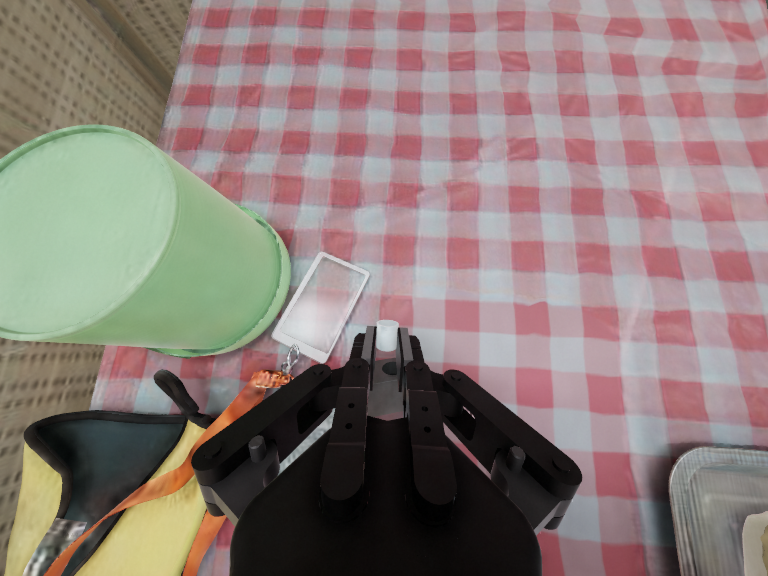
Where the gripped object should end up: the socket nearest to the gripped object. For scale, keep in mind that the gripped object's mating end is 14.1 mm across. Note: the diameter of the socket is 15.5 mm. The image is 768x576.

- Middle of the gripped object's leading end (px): (386, 347)
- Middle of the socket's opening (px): (392, 368)
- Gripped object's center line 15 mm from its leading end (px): (387, 326)
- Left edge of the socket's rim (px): (382, 368)
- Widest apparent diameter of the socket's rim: 22 px
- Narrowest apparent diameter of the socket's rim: 13 px
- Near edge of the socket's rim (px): (393, 375)
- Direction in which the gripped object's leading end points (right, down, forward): [-0.05, 0.98, 0.19]
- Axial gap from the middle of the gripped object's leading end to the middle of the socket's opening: 18.3 mm
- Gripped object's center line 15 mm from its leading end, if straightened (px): (385, 327)
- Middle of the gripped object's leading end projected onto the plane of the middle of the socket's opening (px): (387, 370)
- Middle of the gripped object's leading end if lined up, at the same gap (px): (392, 345)
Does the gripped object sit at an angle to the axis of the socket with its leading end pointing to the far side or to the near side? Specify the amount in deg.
Near side, 8 degrees
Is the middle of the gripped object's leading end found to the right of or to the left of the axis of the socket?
Left
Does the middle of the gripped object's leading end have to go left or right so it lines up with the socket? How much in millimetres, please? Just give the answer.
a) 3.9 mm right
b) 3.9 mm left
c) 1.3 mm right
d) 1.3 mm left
a
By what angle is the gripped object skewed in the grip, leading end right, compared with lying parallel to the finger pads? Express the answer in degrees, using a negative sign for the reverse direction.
0
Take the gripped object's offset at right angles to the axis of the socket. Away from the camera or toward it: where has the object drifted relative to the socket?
Toward it
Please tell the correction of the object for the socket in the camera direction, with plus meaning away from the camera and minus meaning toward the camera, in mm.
+2.4 mm
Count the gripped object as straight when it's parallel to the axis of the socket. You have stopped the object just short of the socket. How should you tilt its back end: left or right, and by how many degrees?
Left, 6°
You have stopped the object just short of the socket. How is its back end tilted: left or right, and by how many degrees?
Right, 6°
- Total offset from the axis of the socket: 4.6 mm
